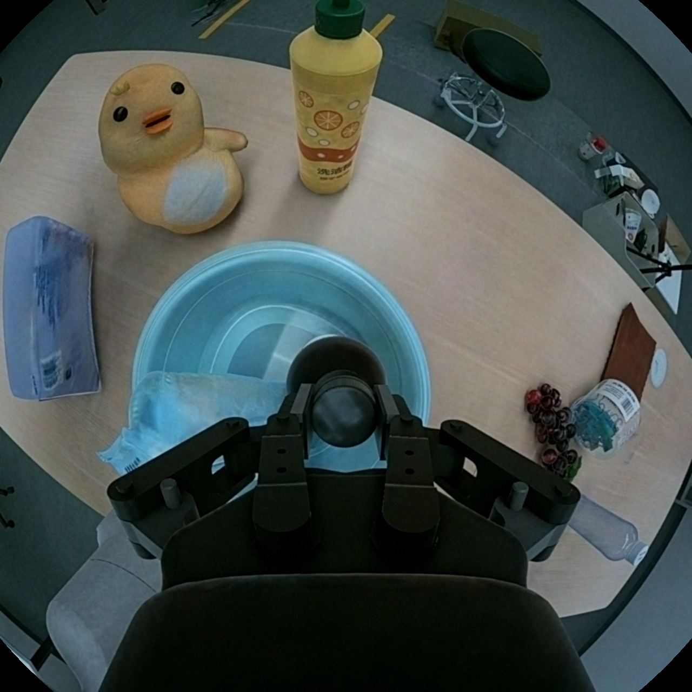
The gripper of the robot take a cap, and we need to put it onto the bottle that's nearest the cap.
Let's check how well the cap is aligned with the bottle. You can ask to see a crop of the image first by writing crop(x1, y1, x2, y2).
crop(300, 340, 400, 440)
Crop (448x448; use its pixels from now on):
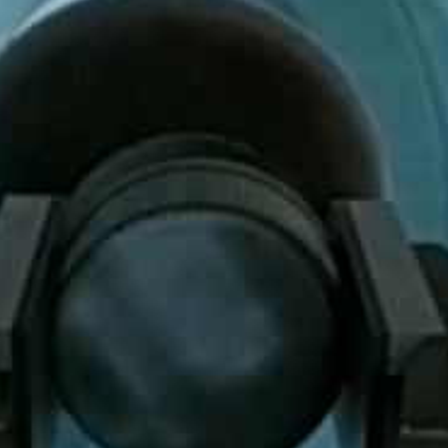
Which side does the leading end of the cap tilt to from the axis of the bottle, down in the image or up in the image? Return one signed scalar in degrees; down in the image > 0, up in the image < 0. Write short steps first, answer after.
Leading end at x=198, y=294
10 mm back along its center line: x=198, y=326
If it were straight, that would be at x=207, y=318
The difference has a component of 7.7 px down in the image
At about 9.36 px/mm, that's 7.7 / 9.36 = 0.8 mm
Its rear end leans asin(0.8 / 10) = 5° that way, so its leading end points up in the image
=> -5
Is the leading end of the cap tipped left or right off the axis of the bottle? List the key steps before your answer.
Leading end at x=198, y=294
10 mm back along its center line: x=198, y=326
If it were straight, that would be at x=207, y=318
The difference has a component of 8.3 px left
At about 9.74 px/mm, that's 8.3 / 9.74 = 0.9 mm
Its rear end leans asin(0.9 / 10) = 5° that way, so its leading end points right
=> Right
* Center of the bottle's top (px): x=186, y=270
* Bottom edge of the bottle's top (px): x=187, y=401
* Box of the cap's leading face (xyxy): [58, 158, 339, 422]
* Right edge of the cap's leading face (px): x=339, y=294
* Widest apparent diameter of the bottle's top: 273 px
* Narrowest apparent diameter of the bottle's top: 262 px
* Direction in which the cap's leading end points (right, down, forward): [0.00, -0.14, 0.99]
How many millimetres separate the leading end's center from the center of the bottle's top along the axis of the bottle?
Unclear when looking along the axis: roughly 4 to 22 mm. A look from the side would help.
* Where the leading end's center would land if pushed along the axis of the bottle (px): x=190, y=271
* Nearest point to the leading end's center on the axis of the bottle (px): x=194, y=294
